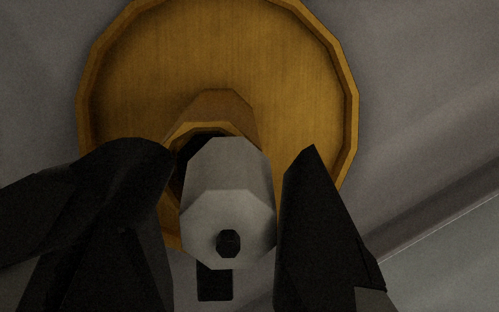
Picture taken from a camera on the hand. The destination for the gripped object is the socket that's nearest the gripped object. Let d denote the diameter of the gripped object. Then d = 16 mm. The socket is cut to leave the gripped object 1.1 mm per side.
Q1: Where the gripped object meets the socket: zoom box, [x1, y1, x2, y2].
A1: [130, 60, 340, 270]
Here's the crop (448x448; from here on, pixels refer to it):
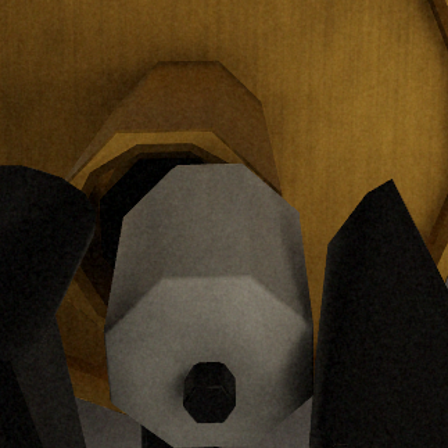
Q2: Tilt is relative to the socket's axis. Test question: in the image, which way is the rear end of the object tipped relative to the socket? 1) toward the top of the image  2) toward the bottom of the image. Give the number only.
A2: 2
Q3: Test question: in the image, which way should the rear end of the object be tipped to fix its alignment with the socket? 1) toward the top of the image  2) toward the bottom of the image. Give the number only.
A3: 1
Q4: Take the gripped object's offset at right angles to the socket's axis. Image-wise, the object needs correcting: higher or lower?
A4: Lower
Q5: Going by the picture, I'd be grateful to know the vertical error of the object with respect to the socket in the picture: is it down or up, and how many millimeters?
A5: Up, 3 mm
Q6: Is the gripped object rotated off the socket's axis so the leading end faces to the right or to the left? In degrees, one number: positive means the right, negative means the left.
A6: 0
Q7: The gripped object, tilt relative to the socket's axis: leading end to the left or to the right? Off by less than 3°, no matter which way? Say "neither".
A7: neither
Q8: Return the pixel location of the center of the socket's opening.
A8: [167, 242]
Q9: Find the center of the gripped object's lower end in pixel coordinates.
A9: [212, 230]
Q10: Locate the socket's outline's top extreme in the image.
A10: [166, 147]
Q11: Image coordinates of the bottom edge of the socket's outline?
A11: [169, 334]
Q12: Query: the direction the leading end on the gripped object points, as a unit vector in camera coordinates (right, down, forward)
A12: [-0.02, -0.46, 0.89]
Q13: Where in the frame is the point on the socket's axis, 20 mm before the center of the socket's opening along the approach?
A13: [155, 305]
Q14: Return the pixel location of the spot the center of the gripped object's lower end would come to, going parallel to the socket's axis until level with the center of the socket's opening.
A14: [213, 217]
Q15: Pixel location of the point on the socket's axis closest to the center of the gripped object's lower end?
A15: [165, 257]
